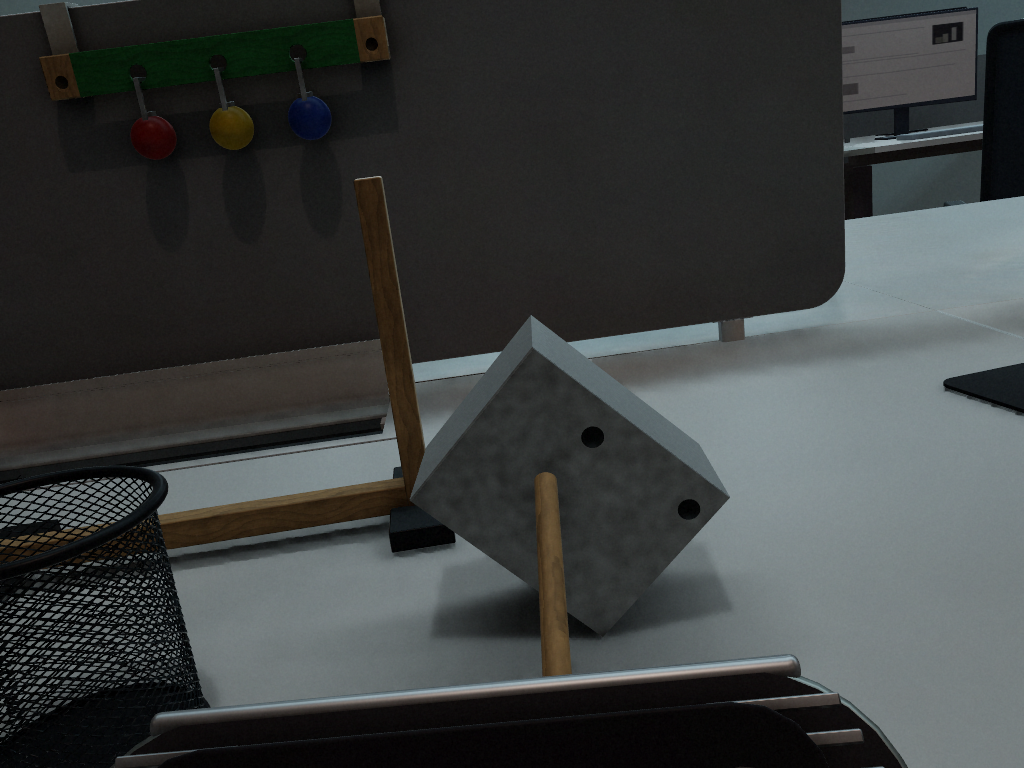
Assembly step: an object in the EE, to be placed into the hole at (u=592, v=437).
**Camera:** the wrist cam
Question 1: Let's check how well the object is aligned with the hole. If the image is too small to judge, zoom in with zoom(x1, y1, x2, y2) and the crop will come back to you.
zoom(440, 380, 640, 580)
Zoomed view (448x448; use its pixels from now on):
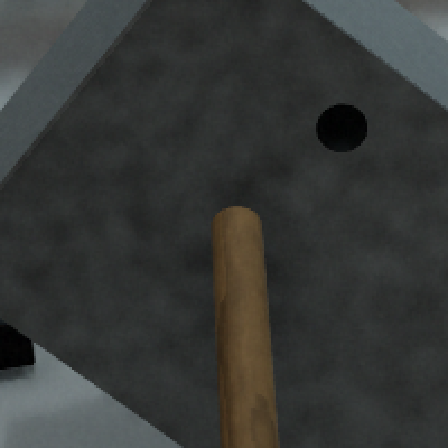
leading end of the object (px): (236, 221)
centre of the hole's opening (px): (342, 128)
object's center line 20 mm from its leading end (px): (241, 307)
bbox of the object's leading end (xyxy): [210, 201, 261, 241]
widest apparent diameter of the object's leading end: 51 px
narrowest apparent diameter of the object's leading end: 40 px
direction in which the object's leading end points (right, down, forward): [-0.01, -0.54, 0.84]
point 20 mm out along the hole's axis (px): (351, 168)
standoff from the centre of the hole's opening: 30.2 mm
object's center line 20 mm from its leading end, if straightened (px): (239, 272)
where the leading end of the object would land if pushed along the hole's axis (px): (231, 156)
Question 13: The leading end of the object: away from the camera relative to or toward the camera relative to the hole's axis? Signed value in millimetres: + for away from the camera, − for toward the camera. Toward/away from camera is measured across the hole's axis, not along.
2.2
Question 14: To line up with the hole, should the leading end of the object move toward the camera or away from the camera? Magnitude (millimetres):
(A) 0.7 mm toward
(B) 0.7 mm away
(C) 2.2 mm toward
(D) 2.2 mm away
C
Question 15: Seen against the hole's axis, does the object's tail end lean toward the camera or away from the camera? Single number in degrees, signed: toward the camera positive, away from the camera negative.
-17
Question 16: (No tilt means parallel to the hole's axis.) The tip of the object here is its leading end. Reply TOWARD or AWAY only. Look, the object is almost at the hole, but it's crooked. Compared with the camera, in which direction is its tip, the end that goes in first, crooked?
TOWARD
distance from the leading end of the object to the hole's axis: 19.5 mm
